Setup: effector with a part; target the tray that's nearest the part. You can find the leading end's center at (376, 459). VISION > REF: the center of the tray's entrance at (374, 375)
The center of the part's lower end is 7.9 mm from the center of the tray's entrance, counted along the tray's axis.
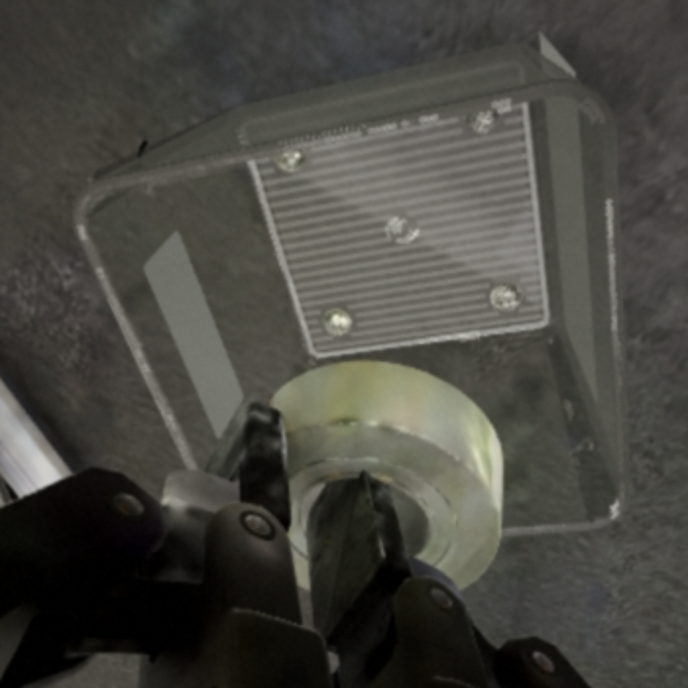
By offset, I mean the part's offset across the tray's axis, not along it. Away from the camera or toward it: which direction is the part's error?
Away from the camera.

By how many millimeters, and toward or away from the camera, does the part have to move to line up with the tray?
16 mm toward the camera.

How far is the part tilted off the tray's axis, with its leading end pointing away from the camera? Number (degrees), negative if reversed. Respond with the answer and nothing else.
-3

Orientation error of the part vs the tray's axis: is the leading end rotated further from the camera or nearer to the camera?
Nearer

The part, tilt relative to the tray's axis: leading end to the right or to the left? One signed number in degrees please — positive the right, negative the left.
1

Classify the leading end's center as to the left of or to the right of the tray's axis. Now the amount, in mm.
Right, 4 mm

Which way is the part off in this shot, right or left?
It's off to the right.

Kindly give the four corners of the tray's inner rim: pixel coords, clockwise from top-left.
(73, 199), (598, 87), (620, 520), (238, 550)

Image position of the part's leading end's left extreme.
(253, 435)

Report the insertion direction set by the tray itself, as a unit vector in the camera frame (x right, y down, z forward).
[0.14, -0.65, 0.75]

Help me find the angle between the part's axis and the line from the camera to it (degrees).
43°

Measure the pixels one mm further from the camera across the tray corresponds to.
3.9

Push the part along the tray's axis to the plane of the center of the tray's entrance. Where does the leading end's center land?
(380, 437)
